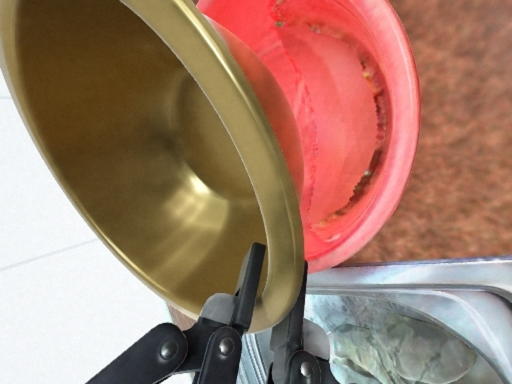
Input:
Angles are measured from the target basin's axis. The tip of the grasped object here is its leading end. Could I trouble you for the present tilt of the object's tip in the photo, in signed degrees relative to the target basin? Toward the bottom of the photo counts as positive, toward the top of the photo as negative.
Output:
-16°

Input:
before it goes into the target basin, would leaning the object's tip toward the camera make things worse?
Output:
no

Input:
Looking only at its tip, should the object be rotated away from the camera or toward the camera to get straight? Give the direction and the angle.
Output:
Toward the camera, 5°
